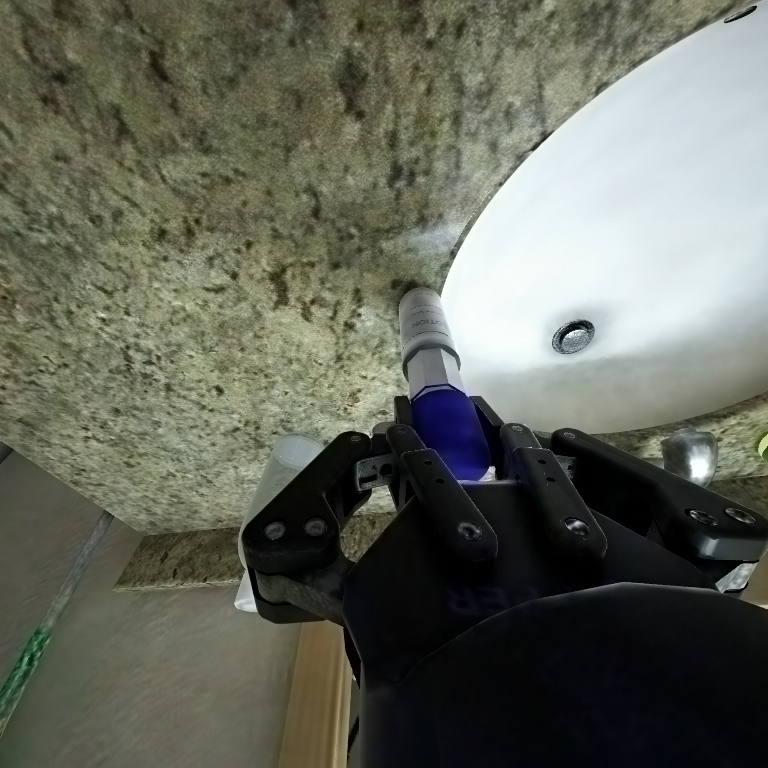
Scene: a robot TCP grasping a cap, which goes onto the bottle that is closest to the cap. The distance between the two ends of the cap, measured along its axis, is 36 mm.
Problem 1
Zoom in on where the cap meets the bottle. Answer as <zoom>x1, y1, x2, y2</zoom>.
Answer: <zoom>380, 360, 510, 490</zoom>
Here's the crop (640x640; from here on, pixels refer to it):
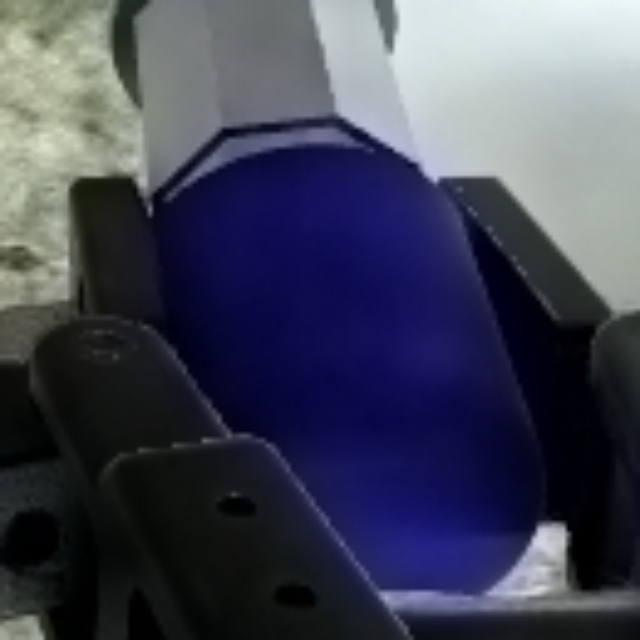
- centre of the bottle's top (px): (286, 223)
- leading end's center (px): (297, 273)
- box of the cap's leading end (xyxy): [129, 144, 466, 386]
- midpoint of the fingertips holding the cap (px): (276, 254)
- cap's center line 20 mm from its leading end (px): (330, 418)
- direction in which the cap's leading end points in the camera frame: [-0.01, -0.62, 0.78]
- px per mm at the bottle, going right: 9.5
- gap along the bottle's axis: 3.0 mm
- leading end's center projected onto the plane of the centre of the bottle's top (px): (293, 254)
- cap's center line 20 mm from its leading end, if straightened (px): (325, 420)
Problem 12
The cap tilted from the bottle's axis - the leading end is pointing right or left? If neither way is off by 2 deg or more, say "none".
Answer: none
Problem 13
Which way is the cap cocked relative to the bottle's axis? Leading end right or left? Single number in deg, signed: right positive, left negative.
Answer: -1.2
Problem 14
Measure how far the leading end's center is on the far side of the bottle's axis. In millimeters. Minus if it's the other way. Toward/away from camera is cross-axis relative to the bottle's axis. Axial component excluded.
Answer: 4.7
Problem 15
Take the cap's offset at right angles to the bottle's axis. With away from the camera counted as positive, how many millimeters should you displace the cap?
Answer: -4.7 mm
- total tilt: 1.4 deg
